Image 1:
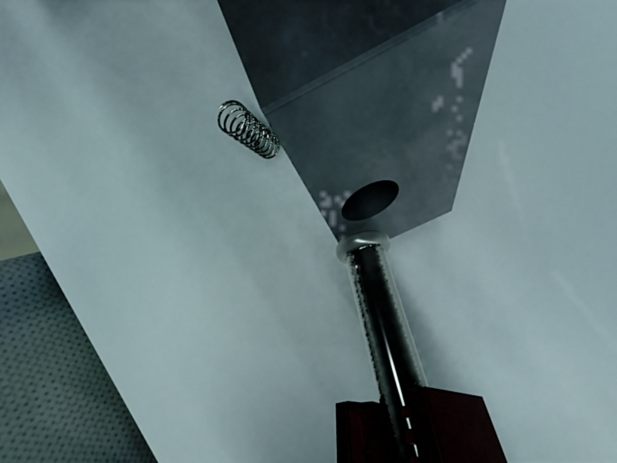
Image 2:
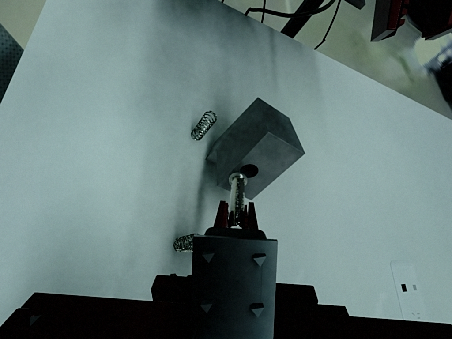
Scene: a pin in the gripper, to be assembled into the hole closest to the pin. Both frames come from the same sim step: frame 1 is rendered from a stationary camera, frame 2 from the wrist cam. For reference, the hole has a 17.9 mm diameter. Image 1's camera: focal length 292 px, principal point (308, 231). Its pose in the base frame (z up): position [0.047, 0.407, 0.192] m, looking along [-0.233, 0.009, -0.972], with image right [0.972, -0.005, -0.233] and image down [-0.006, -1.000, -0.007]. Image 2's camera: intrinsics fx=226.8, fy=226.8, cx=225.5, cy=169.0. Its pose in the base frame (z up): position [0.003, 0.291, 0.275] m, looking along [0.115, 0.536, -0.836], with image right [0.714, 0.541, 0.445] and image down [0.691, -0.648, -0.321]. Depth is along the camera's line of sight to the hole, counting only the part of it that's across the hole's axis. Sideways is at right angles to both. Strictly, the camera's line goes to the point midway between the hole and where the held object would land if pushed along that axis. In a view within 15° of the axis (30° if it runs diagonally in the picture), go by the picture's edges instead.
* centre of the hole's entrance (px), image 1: (370, 202)
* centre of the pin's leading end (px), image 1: (361, 243)
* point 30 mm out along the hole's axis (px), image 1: (423, 296)
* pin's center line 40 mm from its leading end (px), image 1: (402, 390)
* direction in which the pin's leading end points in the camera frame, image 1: [-0.15, -0.84, 0.51]
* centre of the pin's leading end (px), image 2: (238, 179)
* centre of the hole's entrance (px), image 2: (248, 171)
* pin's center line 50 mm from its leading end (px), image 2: (236, 220)
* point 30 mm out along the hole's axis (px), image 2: (252, 196)
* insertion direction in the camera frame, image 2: [-0.04, -0.69, 0.72]
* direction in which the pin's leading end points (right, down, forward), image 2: [0.07, -0.58, 0.81]
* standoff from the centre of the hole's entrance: 7 mm
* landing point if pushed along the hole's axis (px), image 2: (237, 173)
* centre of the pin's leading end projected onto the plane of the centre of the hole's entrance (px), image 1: (351, 224)
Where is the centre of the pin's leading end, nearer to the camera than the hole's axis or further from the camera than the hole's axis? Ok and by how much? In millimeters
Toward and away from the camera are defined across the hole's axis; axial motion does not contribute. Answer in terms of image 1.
further, 7 mm
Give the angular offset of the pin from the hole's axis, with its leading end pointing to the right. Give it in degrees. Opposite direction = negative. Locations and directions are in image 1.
9
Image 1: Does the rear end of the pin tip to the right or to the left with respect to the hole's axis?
left
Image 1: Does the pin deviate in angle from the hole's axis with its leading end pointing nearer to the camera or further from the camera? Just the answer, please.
further
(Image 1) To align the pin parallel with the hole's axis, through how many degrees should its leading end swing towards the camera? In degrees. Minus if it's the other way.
4
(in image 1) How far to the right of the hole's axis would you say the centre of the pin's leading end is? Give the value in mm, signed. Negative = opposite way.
-8
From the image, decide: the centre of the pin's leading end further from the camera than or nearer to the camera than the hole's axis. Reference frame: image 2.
further
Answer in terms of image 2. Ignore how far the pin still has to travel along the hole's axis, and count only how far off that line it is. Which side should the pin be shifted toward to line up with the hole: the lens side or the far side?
the lens side
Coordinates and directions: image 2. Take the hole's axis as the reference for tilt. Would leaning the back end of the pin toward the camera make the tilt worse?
Yes
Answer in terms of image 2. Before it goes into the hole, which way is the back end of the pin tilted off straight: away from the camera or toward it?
The back end is tilted 9° toward the camera.
